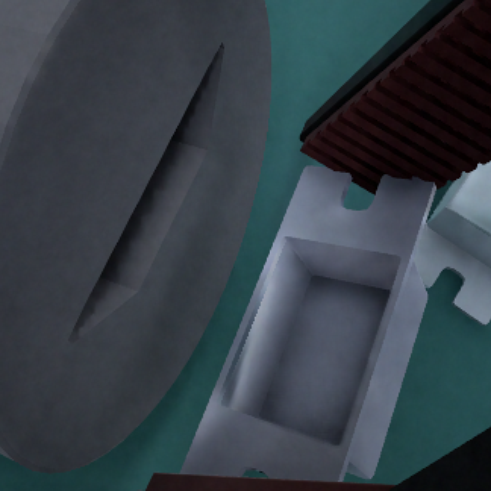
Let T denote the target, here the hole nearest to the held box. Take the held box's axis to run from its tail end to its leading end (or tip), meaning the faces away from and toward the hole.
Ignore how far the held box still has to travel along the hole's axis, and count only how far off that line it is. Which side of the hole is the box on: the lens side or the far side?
the far side

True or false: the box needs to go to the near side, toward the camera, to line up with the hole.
True

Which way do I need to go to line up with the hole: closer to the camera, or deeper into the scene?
Closer to the camera.

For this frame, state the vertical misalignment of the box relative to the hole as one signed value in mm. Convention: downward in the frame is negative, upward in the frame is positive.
-16.6 mm

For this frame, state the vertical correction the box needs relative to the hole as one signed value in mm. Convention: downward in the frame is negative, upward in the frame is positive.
+16.6 mm

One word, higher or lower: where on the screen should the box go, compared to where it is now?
higher

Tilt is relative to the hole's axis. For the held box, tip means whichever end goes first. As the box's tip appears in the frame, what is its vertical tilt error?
Tip tilted down

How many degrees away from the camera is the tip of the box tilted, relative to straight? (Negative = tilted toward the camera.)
11.3°
